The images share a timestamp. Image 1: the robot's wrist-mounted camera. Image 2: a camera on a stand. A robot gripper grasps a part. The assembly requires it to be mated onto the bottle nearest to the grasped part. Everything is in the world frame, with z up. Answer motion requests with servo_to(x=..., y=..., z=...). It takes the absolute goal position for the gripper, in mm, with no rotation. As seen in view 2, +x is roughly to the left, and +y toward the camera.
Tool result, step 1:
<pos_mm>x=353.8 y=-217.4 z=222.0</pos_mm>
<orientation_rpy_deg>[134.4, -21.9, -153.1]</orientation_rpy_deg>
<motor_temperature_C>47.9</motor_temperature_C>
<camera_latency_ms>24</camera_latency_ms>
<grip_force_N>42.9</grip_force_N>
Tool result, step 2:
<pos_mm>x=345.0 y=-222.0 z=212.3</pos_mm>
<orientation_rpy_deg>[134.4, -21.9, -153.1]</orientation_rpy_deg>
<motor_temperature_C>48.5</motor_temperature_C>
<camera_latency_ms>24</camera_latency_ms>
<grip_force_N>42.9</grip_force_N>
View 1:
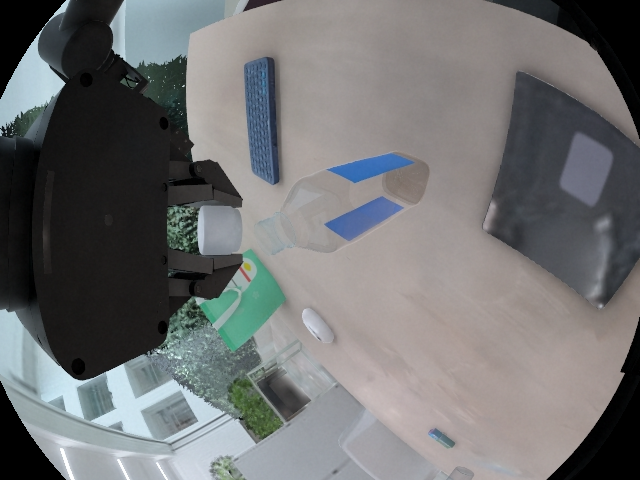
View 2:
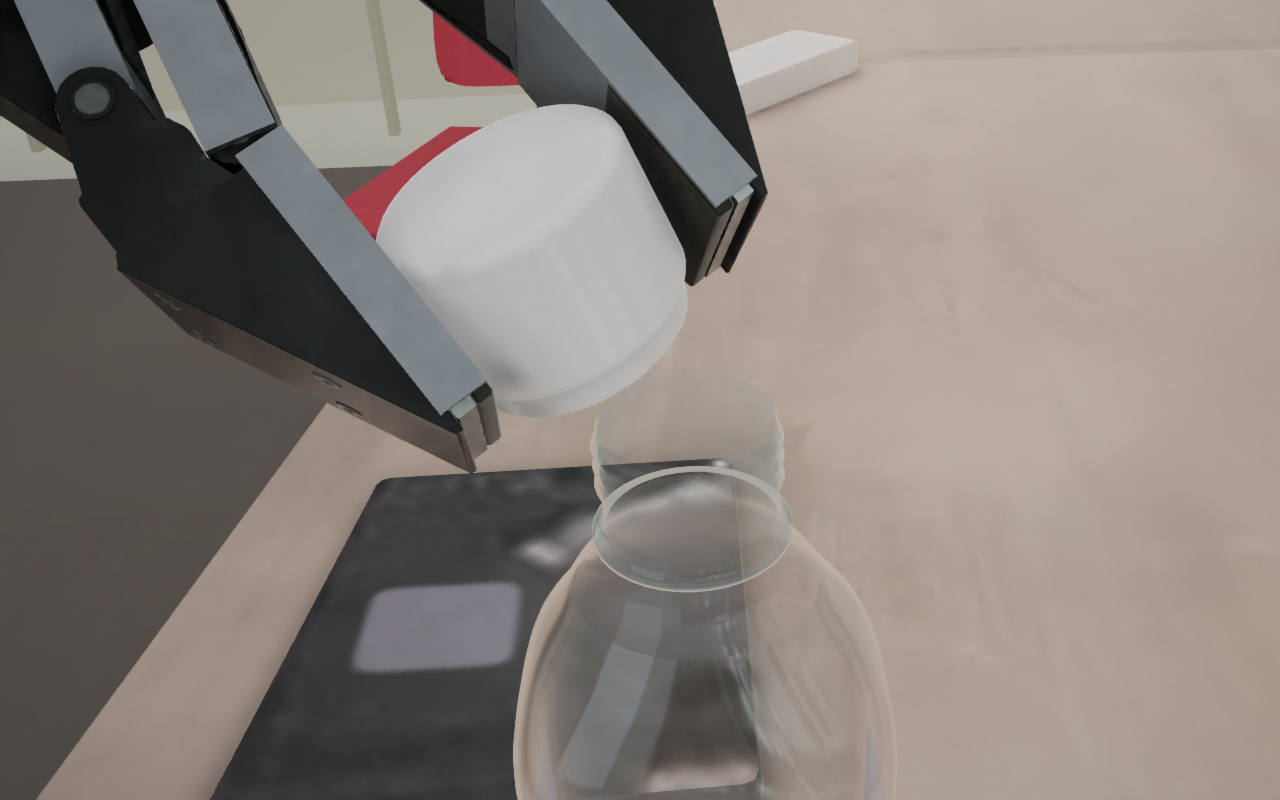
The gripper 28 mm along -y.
servo_to(x=345.0, y=-250.0, z=212.3)
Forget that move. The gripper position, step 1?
x=353.8 y=-217.4 z=222.0
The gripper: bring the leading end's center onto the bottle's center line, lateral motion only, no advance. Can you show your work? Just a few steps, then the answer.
Now at x=345.0 y=-222.0 z=212.3
Move by x=-12.9 y=-5.2 z=0.0
x: 345.0 - 12.9 = 332.1
y: -222.0 - 5.2 = -227.2
z: 212.3 + 0.0 = 212.3
Final answer: servo_to(x=332.1, y=-227.2, z=212.3)
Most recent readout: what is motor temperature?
48.5 C
